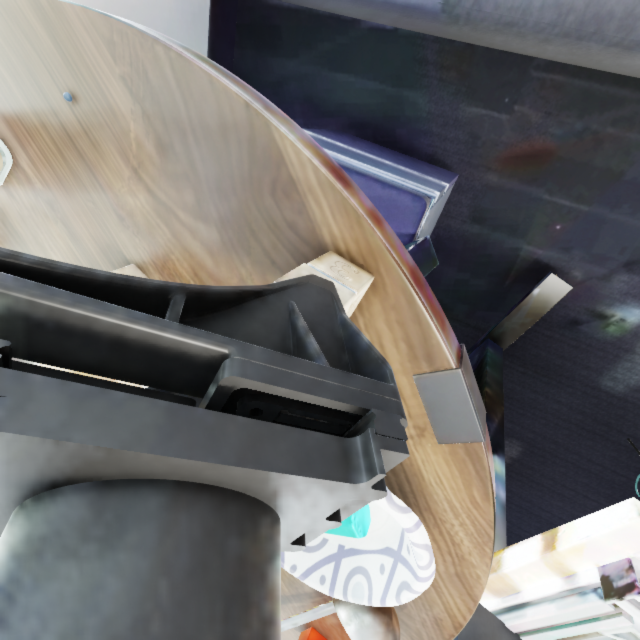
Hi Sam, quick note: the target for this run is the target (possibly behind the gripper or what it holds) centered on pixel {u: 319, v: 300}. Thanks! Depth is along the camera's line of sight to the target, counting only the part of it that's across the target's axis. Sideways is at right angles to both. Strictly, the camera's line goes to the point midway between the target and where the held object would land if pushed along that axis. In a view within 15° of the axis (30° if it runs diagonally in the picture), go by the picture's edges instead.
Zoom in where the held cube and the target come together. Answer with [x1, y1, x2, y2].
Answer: [240, 220, 380, 360]
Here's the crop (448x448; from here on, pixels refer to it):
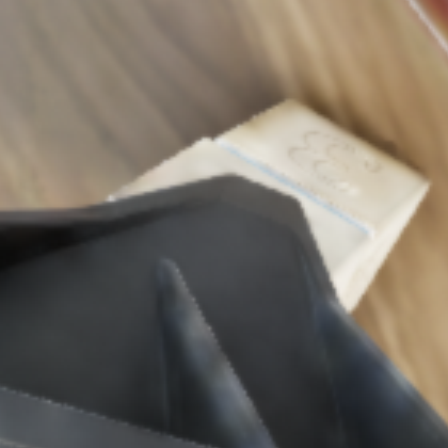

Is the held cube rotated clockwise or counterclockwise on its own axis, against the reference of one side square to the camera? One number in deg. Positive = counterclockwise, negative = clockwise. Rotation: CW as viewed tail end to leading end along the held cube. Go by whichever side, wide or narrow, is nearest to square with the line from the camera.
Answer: 16

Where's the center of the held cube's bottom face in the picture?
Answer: (252, 258)

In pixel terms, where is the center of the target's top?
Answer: (255, 259)

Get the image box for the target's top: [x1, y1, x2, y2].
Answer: [151, 138, 370, 371]

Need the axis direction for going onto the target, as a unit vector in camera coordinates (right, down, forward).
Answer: [0.39, -0.41, 0.82]

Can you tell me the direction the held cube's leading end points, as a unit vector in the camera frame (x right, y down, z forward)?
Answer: [0.39, -0.44, 0.81]

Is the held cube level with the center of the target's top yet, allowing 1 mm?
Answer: yes

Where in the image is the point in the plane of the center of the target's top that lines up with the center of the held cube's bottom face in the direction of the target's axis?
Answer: (254, 257)
